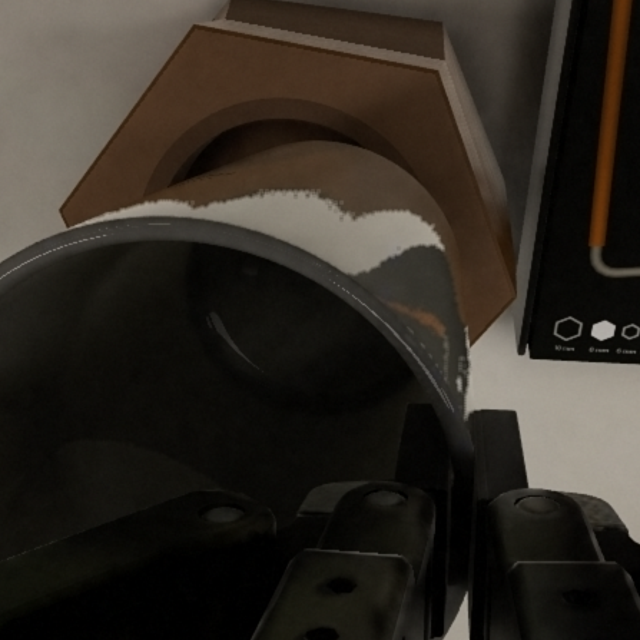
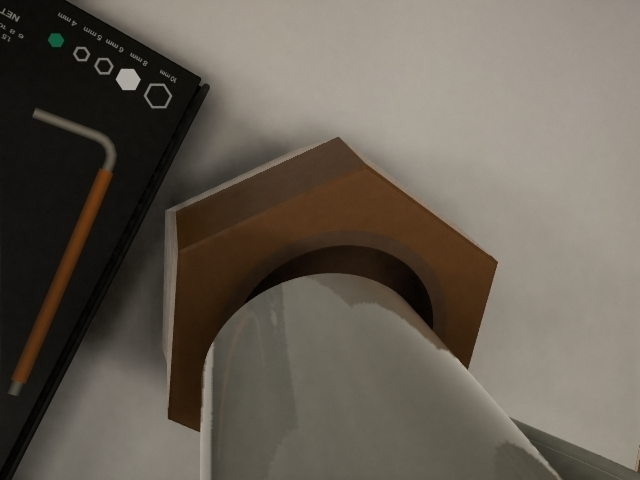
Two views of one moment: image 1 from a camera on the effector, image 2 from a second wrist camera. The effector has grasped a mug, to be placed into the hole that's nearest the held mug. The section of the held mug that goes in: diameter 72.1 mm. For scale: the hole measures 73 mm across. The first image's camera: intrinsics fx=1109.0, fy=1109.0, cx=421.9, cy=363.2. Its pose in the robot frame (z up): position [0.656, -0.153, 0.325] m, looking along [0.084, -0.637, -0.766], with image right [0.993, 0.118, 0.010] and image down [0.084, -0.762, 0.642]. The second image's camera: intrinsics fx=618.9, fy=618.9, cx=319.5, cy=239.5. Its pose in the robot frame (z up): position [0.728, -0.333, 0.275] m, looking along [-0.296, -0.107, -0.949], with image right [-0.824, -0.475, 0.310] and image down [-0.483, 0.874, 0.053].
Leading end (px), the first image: (323, 281)
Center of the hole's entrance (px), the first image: (286, 254)
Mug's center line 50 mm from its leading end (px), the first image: (285, 343)
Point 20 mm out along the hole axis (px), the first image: (272, 272)
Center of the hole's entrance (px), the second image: (335, 340)
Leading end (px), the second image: (318, 375)
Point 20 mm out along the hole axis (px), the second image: (351, 374)
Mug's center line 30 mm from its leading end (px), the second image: (344, 444)
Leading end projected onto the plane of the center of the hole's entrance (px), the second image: (300, 327)
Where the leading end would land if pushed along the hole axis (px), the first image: (338, 255)

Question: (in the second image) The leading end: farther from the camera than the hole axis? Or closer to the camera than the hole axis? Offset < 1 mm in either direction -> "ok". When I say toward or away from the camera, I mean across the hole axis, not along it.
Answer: Closer

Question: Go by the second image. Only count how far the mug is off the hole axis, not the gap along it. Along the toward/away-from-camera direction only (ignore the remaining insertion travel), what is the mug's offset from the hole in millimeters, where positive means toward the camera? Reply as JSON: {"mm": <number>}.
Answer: {"mm": 11}

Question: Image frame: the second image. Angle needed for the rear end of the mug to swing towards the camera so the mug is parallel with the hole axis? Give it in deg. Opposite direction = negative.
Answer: 0
